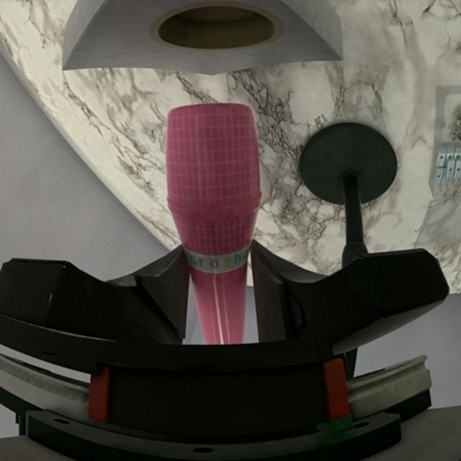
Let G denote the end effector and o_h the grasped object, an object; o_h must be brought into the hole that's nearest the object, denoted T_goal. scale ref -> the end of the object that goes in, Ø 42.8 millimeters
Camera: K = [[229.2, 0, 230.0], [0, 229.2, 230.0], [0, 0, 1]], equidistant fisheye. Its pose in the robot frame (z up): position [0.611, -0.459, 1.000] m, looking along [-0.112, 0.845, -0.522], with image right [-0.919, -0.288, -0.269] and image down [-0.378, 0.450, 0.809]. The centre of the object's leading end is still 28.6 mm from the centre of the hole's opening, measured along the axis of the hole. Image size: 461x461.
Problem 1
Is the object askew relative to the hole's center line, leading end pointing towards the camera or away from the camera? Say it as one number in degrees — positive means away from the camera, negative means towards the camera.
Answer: -1
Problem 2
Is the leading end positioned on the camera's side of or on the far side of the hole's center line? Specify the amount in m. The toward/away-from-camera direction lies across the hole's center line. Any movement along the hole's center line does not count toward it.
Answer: far side, 0.0216 m
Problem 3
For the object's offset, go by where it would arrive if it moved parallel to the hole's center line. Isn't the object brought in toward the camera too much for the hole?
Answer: No
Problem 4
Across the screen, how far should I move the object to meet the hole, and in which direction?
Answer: 3.1 mm to the right
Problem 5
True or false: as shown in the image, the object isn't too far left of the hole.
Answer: False
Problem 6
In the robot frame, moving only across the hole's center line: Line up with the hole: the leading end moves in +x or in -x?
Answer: -x
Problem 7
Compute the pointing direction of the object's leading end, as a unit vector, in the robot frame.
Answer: [0.41, -0.78, -0.47]
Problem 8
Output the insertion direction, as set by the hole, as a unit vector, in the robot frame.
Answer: [0.40, -0.77, -0.49]
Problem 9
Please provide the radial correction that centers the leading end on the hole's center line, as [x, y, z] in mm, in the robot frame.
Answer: [-5.6, -13.4, 16.3]
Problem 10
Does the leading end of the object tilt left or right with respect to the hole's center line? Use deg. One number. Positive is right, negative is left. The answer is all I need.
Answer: -1
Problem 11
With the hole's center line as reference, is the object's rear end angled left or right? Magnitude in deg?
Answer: right, 1 degree
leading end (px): (210, 105)
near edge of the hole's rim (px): (217, 6)
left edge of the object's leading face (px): (169, 108)
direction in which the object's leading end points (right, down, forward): [-0.03, -0.89, -0.46]
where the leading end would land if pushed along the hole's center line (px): (209, 49)
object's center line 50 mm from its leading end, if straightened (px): (213, 206)
